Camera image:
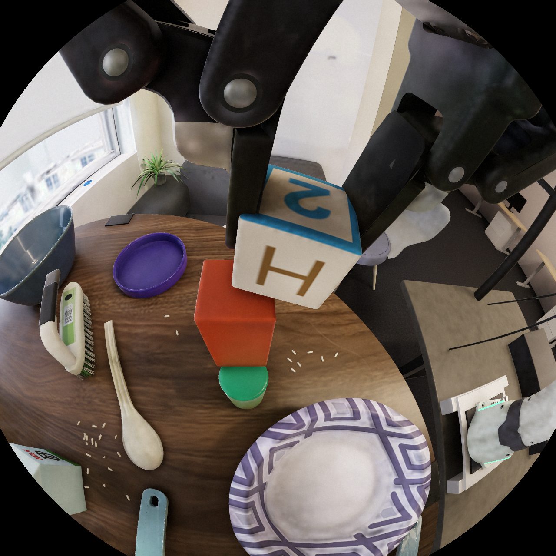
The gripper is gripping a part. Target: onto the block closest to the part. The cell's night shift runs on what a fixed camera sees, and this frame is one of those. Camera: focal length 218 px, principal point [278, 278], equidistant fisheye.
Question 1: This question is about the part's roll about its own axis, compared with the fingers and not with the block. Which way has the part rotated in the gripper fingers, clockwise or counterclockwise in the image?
Clockwise
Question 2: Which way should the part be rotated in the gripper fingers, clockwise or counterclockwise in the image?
Counterclockwise
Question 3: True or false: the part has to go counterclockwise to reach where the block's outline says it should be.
True.
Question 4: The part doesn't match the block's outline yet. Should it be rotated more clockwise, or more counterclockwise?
It should be rotated more counterclockwise.
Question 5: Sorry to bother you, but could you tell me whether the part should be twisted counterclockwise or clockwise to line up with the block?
Counterclockwise
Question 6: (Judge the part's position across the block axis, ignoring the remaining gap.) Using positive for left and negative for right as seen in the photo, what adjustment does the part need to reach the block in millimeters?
+17.1 mm
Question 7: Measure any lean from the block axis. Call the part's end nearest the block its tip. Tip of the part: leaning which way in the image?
Left
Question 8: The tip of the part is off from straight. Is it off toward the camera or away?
away
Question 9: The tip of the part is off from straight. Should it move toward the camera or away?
toward
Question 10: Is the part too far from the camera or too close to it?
Too far from the camera, by 5.0 mm.
